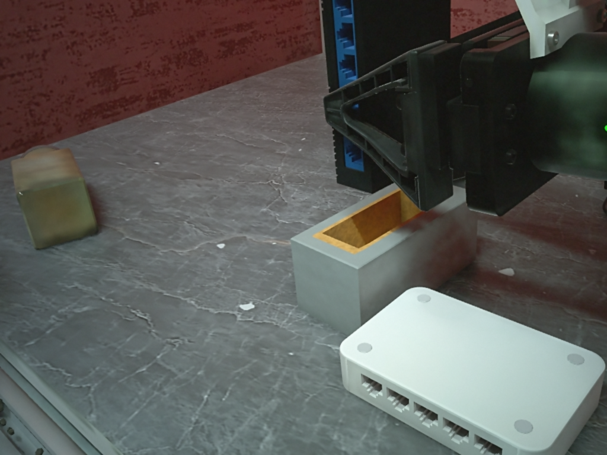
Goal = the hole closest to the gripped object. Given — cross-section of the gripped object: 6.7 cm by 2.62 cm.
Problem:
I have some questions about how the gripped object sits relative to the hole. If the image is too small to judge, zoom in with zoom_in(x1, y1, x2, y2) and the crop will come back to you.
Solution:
zoom_in(180, 0, 550, 370)
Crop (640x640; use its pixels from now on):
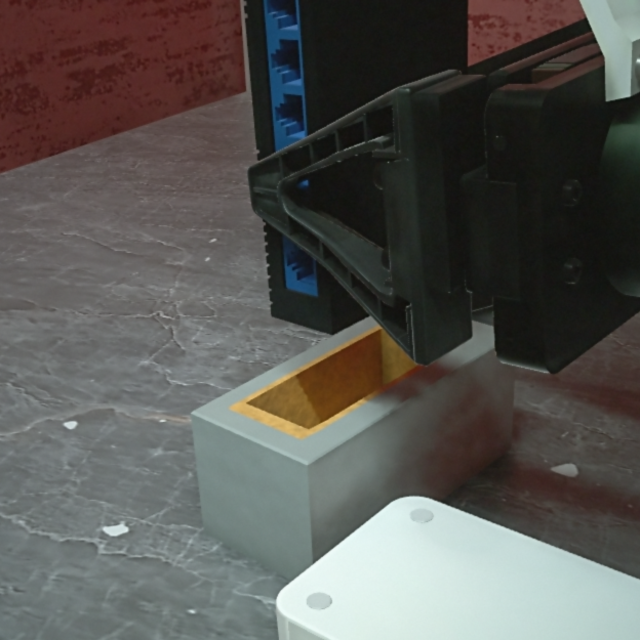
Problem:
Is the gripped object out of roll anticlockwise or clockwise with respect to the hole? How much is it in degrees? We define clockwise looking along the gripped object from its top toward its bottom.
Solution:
0°
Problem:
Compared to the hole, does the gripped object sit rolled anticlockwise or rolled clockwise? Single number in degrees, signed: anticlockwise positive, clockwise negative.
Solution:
0
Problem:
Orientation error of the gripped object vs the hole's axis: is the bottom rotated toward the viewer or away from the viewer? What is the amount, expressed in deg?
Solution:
toward, 1°
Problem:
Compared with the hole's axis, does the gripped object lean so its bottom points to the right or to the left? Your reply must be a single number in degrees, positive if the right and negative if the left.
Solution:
1
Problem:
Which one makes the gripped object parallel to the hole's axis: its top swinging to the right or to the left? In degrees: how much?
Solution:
right, 1°
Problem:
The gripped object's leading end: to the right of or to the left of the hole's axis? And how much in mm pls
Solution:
right, 8.2 mm
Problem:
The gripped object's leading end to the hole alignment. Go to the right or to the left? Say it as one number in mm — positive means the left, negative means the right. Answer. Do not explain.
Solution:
8.2
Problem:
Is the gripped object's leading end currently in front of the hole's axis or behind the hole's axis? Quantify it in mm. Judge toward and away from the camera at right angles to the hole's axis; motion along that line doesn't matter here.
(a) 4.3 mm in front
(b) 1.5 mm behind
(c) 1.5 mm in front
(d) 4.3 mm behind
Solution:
d
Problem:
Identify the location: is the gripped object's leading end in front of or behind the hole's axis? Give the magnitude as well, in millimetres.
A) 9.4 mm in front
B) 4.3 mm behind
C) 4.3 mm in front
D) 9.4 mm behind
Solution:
B
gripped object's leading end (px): [371, 289]
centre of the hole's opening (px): [348, 374]
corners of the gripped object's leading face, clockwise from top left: [269, 316], [404, 250], [467, 264], [332, 335]
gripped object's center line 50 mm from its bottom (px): [365, 133]
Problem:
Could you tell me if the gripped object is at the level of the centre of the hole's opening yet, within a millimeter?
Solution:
no
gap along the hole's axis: 28.3 mm
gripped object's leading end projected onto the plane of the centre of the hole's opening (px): [373, 368]
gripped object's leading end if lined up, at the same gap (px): [345, 295]
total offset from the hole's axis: 9.2 mm
